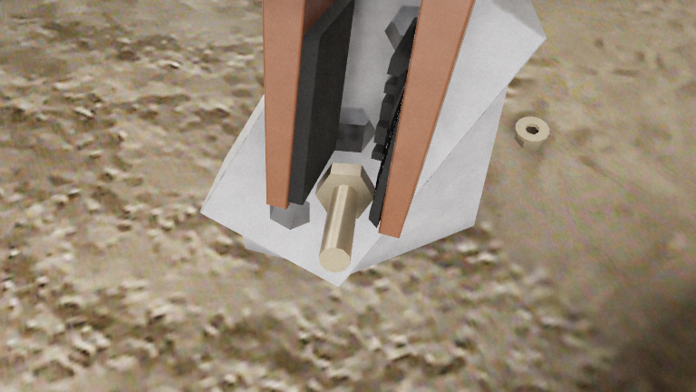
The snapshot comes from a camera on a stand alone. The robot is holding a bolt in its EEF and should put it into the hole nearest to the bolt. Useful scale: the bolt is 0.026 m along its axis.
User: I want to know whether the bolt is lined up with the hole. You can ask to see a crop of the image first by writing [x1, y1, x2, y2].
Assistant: [210, 20, 510, 320]
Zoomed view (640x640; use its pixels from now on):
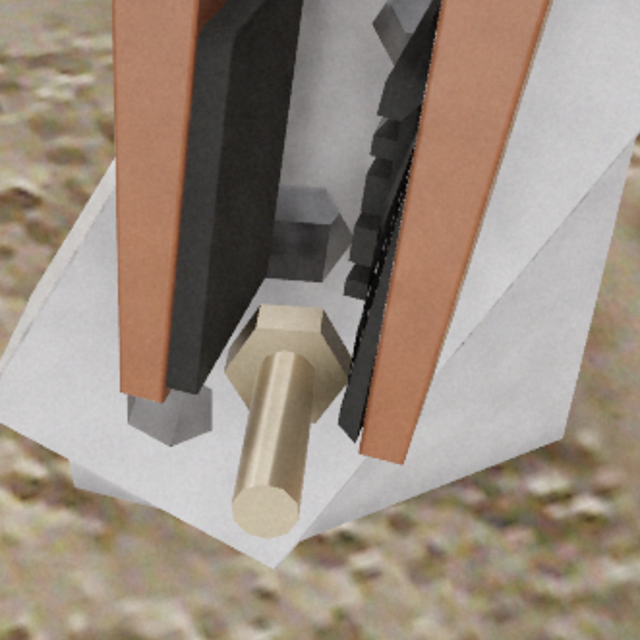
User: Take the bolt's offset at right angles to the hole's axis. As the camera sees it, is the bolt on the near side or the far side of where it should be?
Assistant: the near side
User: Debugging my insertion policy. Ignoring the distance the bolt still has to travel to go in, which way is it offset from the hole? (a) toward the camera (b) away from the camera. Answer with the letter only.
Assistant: a
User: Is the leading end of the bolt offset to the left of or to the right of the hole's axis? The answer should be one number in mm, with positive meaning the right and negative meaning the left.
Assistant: 2
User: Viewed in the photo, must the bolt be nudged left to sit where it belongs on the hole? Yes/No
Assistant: Yes
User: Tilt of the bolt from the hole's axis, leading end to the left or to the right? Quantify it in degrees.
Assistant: 0°
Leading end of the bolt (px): [290, 352]
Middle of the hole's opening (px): [292, 233]
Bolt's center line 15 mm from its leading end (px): [276, 438]
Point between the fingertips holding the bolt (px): [296, 348]
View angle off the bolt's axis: 32°
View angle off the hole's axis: 28°
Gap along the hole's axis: 32 mm
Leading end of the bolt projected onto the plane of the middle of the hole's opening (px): [314, 211]
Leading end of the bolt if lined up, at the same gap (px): [265, 376]
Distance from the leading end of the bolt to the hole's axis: 4 mm
